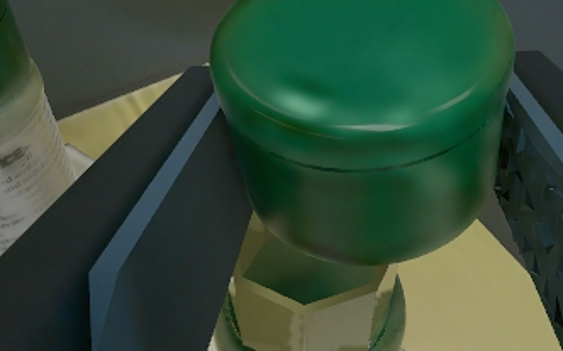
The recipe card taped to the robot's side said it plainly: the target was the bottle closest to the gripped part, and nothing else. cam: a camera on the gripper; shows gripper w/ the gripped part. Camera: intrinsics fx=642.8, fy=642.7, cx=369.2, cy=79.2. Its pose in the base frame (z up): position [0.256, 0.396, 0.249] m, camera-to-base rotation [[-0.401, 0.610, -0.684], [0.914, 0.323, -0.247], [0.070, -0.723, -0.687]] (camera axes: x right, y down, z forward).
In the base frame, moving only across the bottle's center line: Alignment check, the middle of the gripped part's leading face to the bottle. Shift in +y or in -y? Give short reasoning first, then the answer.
Move right ≈ -7.9 mm, along [-0.39, 0.92, 0.00]
Move away from the camera ≈ -0.2 mm, along [-0.92, -0.39, 0.00]
y: -7.9 × 0.92 + -0.2 × -0.39 = -7.2 mm
=> -y
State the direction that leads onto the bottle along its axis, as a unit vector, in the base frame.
[0.00, 0.00, -1.00]
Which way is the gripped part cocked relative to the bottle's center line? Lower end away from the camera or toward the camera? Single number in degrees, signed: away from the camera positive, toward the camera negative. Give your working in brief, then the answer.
Lower end at (369, 158)
20 mm back along its center line: (361, 45)
If it were straight, that would be at (381, 49)
The difference has a component of 3.4 px away from the camera
At about 5.55 px/mm, that's 3.4 / 5.55 = 0.6 mm
Its back end leans asin(0.6 / 20) = 2° that way, so its lower end points toward the camera
=> -2
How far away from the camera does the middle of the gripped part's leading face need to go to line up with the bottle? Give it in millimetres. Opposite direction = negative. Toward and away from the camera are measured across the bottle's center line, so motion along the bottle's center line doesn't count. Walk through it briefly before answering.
Lower end at (369, 158), bottle at (311, 226)
Gap along the axis ≈ 17.1 mm
Pushed straight on, it lands at (362, 228)
Its miss has a component of 0.9 px away from the camera
Scale that way ≈ 5.48 px/mm
Offset = 0.9 / 5.48 = 0.2 mm
=> -0.2
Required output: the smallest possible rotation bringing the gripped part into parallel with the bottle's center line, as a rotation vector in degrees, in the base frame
[-7, -1, 0]
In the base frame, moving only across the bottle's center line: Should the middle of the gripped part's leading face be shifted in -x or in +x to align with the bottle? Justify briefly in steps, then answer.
Move right ≈ -7.9 mm, along [-0.39, 0.92, 0.00]
Move away from the camera ≈ -0.2 mm, along [-0.92, -0.39, 0.00]
x: -7.9 × -0.39 + -0.2 × -0.92 = 3.3 mm
=> +x
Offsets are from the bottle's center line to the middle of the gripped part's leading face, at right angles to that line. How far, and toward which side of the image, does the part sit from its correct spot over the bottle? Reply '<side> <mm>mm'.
right 7.9mm
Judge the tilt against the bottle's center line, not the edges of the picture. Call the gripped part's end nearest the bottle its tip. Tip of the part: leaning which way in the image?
Right
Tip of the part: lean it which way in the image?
Left
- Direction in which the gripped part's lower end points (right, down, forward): [0.05, 0.75, 0.66]
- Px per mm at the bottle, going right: 6.4
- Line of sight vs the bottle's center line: 34°
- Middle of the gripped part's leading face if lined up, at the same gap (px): (312, 156)
